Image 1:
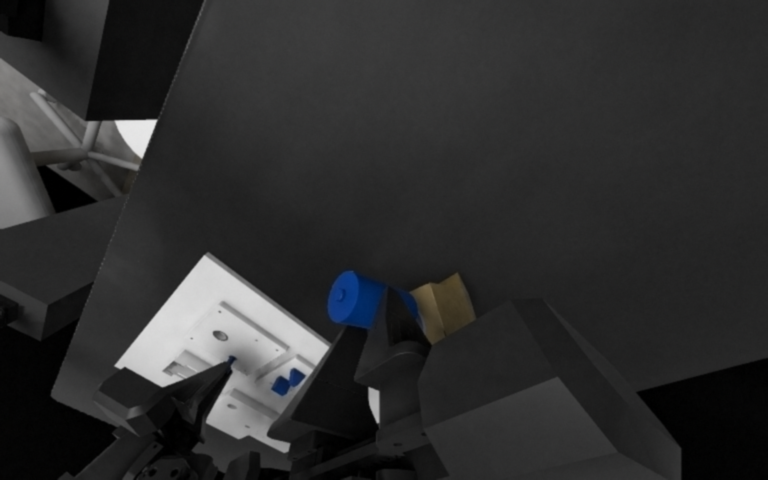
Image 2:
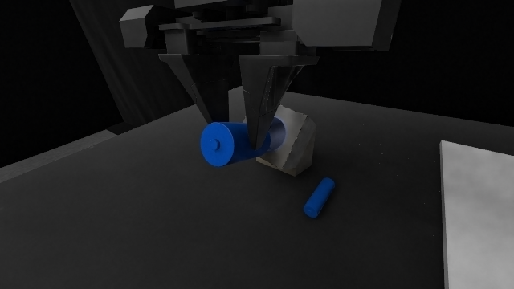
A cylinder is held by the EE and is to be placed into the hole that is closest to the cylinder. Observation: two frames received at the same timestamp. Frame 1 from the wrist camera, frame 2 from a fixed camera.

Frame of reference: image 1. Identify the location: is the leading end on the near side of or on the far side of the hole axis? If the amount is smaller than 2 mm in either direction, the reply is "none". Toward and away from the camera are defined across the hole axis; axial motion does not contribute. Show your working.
Image 1: leading end at (401, 312), hole at (405, 328)
Image 2: leading end at (256, 140), hole at (268, 133)
Let g be the gap along the axis, d the offset away from image 1's camera, and s the offset downward in image 1
s ≈ -12.2 mm
In image 1 it looks 2.0 mm out along the axis: 0.63 g + 0.77 d + 0.04 s = 2.0
In image 2 it looks 10.3 mm out along the axis: 0.39 g - 0.86 d - 0.35 s = 10.3
Solving: g = 8.1 mm, d = -3.4 mm
So: Near side
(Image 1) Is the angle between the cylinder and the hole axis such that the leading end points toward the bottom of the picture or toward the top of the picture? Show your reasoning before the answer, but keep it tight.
Leading end at (401, 312)
50 mm back along its center line: (352, 298)
If it were straight, that would be at (352, 311)
The difference has a component of 13.2 px toward the top of the picture
At about 1.58 px/mm, that's 13.2 / 1.58 = 8.4 mm
Its tail end leans asin(8.4 / 50) = 10° that way, so its leading end points toward the bottom of the picture
So: Down
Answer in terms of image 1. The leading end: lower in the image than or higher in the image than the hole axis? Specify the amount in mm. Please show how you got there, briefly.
Leading end at (401, 312), hole at (405, 328)
Gap along the axis ≈ 8.2 mm
Pushed straight in, it lands at (408, 312)
Its miss has a component of 15.8 px toward the top of the picture
Scale that way ≈ 1.3 px/mm
Offset = 15.8 / 1.3 = 12.2 mm
So: 12.2 mm higher
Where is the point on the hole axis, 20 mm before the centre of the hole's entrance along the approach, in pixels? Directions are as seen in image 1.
(388, 329)
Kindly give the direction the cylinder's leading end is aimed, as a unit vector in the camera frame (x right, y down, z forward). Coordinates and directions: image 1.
[0.71, 0.38, 0.60]
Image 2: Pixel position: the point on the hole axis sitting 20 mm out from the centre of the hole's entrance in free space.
(260, 131)
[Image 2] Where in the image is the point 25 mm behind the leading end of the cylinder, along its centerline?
(241, 141)
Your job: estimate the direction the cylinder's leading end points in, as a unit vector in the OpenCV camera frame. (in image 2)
[0.50, -0.08, 0.86]
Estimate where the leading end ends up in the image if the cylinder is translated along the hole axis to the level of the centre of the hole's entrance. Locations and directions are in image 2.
(259, 140)
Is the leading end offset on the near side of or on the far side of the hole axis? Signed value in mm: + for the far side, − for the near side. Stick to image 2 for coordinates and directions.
8.3
